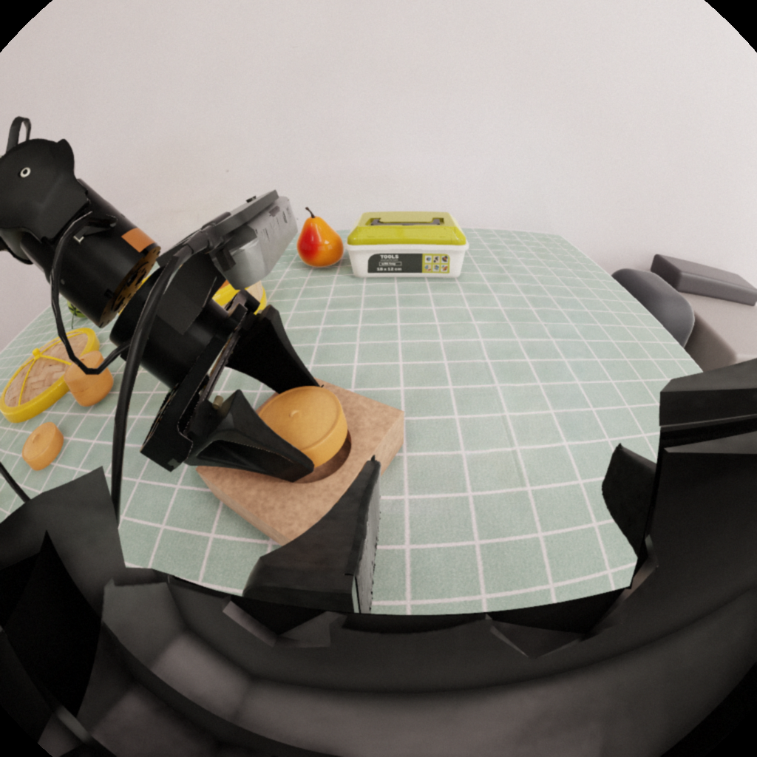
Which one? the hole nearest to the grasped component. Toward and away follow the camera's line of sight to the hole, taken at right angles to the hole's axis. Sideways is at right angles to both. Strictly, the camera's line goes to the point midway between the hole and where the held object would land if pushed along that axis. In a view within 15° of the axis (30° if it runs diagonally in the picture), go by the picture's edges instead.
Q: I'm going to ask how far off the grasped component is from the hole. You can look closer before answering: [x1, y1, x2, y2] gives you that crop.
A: [230, 350, 400, 520]
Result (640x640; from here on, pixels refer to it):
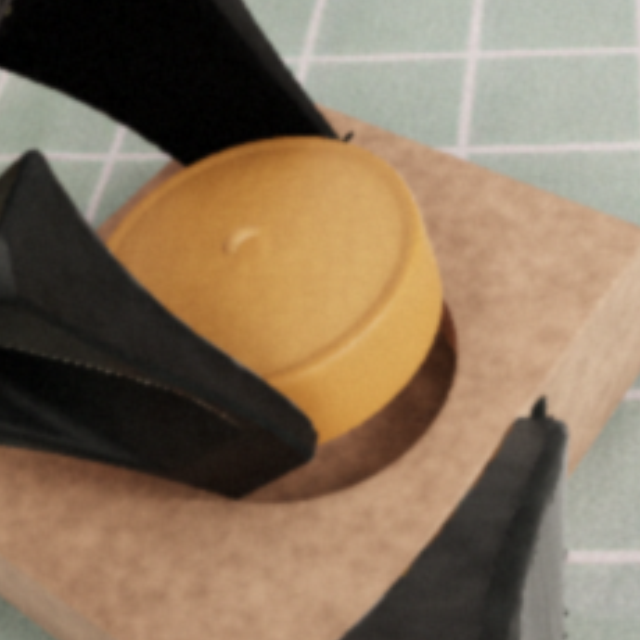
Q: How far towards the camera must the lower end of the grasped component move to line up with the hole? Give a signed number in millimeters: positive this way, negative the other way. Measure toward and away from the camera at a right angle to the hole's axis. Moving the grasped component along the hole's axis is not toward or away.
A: 4.2
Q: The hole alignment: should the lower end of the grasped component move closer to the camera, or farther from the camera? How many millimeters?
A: 4.2 mm closer
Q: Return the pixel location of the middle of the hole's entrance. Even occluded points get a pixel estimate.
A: x=288, y=359
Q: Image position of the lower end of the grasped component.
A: x=279, y=320
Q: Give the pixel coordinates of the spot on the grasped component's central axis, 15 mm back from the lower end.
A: x=252, y=265
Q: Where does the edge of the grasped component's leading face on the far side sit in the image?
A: x=248, y=214
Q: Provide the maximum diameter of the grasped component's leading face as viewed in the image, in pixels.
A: 333
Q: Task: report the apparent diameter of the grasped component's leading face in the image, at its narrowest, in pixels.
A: 239
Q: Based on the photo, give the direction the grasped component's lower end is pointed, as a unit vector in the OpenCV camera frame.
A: [0.16, 0.75, 0.65]
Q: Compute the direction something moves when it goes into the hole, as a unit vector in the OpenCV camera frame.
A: [0.04, 0.76, 0.65]
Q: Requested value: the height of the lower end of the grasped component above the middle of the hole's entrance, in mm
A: 6.3
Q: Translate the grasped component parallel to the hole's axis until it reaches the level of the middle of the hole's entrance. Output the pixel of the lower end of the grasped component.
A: x=286, y=342
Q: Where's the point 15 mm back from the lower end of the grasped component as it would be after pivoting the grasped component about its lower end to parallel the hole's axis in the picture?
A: x=262, y=265
